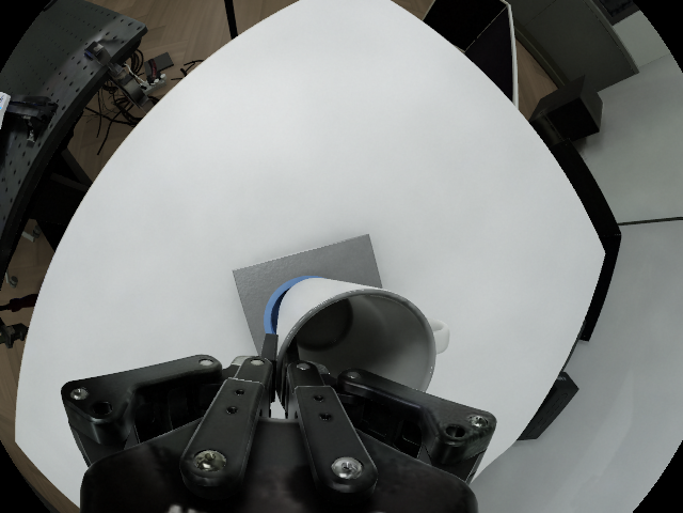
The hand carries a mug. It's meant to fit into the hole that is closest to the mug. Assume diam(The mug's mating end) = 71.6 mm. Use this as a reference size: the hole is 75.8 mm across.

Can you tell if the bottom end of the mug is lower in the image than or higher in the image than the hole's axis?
higher

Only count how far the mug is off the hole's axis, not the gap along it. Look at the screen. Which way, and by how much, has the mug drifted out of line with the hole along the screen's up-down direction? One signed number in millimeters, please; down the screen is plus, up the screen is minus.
-7.7 mm

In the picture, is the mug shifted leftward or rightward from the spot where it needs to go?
It's shifted rightward.

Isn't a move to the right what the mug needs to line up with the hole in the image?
No

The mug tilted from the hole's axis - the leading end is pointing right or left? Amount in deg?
left, 4.2°

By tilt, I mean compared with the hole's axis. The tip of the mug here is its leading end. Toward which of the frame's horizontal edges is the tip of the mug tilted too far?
Toward the top edge

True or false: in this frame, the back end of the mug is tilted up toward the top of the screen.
False
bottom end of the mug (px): (316, 314)
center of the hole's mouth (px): (310, 322)
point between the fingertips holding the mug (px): (280, 352)
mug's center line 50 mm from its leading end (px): (328, 330)
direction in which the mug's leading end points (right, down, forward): [-0.26, -0.02, 0.96]
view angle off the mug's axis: 16.8°
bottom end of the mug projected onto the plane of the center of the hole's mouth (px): (316, 314)
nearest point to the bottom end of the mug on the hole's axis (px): (310, 323)
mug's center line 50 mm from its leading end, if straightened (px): (323, 328)
